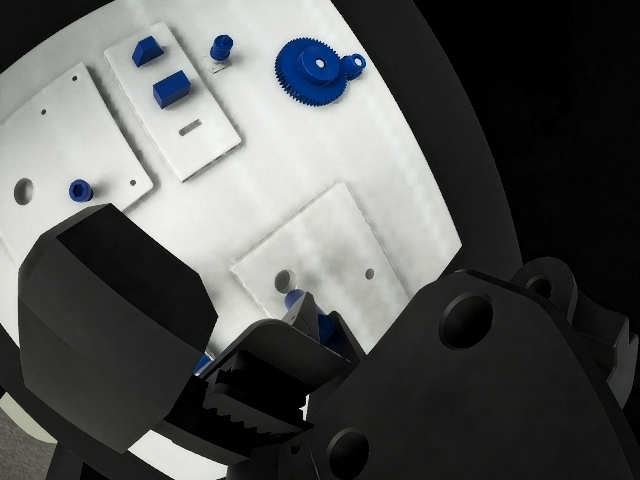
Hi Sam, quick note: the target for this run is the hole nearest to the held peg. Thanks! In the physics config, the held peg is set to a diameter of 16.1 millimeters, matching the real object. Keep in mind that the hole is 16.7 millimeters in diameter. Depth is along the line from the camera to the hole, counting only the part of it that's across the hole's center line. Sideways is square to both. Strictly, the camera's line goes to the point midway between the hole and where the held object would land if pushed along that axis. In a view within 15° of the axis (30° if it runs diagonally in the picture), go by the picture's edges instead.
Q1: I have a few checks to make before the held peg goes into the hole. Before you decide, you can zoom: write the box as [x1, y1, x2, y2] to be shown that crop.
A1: [240, 250, 340, 350]
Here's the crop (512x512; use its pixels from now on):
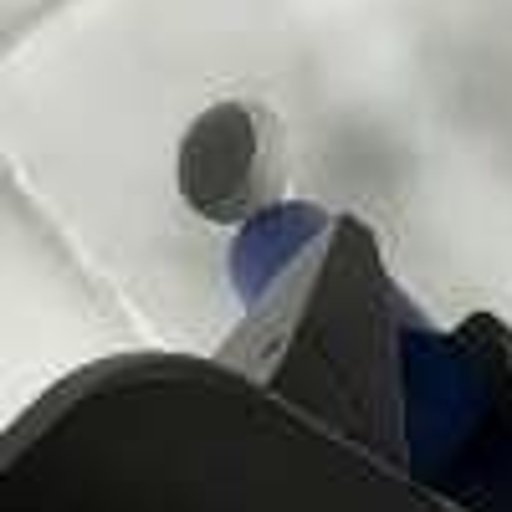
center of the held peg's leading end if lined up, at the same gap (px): (293, 188)
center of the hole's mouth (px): (237, 162)
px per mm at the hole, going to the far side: 6.7
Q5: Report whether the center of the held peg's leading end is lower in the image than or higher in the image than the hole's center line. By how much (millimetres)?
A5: 8 mm lower
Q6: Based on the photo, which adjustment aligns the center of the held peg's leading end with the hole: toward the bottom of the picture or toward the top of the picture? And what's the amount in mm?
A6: 8 mm up
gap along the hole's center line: 18 mm
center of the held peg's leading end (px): (290, 261)
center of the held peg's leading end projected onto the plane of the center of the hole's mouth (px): (234, 230)
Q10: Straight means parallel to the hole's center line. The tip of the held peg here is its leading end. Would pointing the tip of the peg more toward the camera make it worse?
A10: No
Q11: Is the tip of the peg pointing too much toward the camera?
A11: No
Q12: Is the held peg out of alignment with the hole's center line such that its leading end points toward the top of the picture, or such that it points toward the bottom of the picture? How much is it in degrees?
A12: 8.2° up
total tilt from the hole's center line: 12.3°
